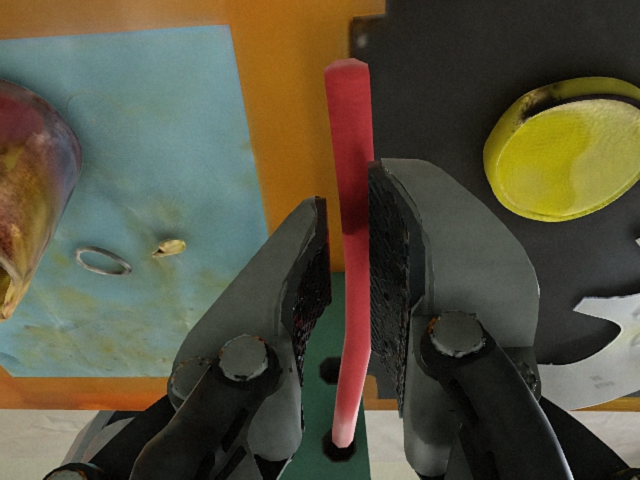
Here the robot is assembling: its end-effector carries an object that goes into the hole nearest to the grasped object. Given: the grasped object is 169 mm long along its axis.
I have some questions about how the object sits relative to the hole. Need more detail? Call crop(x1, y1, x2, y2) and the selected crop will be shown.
crop(290, 380, 390, 480)
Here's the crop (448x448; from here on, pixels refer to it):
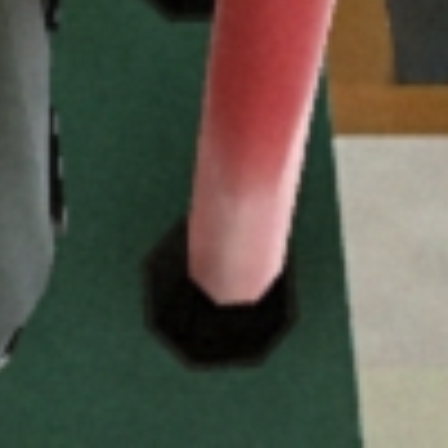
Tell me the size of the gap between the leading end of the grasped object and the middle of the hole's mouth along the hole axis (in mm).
7.9
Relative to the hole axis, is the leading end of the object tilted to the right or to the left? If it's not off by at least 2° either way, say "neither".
neither
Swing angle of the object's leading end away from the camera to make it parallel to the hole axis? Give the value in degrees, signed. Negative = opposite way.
0
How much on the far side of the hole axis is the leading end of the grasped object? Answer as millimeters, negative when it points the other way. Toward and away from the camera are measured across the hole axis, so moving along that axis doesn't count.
0.1
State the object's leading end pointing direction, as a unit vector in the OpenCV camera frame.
[0.03, 0.67, 0.74]
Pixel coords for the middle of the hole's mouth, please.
(219, 290)
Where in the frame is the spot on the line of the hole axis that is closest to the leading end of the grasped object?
(217, 256)
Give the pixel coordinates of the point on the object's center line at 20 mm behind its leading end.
(234, 160)
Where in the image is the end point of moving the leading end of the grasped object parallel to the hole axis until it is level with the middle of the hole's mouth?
(235, 288)
